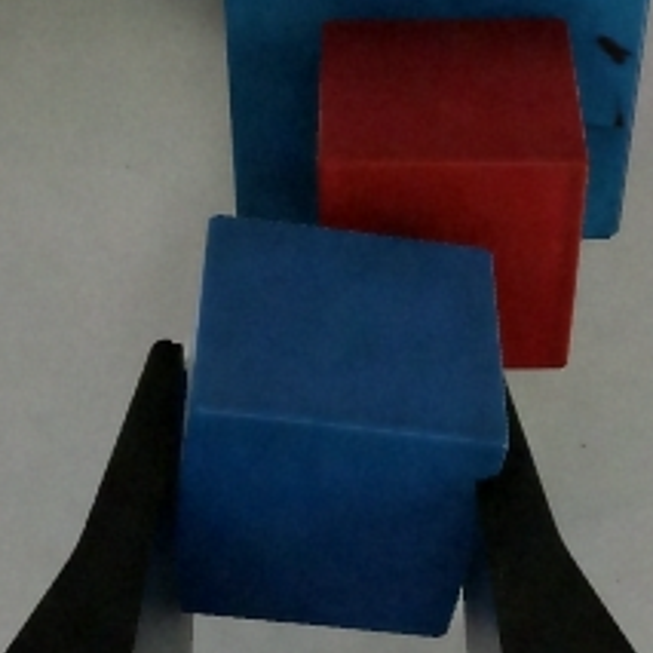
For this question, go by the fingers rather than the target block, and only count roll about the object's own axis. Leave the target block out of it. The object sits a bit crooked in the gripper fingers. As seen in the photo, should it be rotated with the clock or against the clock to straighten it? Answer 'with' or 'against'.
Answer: against

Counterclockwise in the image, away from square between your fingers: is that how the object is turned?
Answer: No

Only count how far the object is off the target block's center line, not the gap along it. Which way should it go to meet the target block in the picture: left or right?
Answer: Right

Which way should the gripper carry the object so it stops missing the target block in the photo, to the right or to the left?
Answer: It should carry it to the right.

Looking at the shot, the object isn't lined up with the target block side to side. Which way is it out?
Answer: Left

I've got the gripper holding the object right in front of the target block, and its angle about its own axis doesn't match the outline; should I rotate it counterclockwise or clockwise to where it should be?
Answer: Rotate it 10° counterclockwise.

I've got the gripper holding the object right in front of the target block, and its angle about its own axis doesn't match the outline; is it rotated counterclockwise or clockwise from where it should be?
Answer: It's rotated 10° clockwise from where it should be.

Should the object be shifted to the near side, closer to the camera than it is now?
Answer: Yes

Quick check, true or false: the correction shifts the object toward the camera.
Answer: True

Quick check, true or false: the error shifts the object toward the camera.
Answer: False
